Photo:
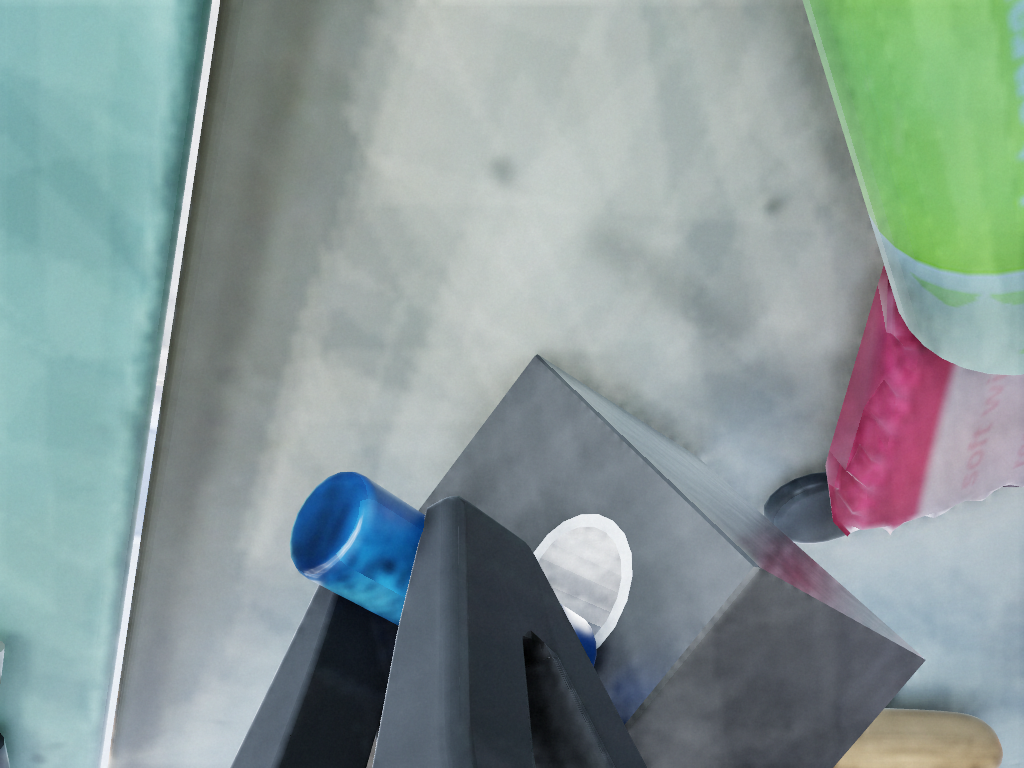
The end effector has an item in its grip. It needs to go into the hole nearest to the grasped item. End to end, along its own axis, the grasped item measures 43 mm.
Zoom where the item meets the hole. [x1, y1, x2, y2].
[230, 318, 680, 768]
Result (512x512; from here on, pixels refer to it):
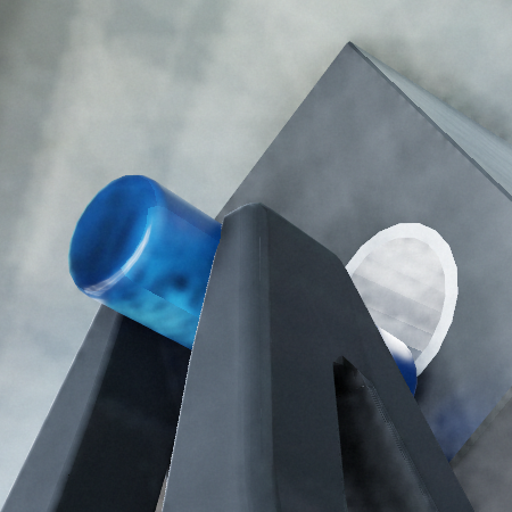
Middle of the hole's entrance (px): (389,306)
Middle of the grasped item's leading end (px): (380,388)
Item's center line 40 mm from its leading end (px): (127,247)
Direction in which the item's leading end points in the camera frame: [0.55, 0.48, 0.68]
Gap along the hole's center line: 2 mm
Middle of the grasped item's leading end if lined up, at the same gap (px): (377,301)
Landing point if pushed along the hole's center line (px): (392,393)

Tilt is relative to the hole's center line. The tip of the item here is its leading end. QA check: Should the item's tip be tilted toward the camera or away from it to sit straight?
The tip should be tilted 7° toward the camera.

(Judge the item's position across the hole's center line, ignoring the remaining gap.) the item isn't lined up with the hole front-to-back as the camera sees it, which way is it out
forward, toward the camera

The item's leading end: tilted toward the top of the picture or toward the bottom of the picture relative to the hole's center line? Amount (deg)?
Down, 6°

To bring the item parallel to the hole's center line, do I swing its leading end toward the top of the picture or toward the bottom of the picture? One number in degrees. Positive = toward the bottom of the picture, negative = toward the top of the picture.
-6
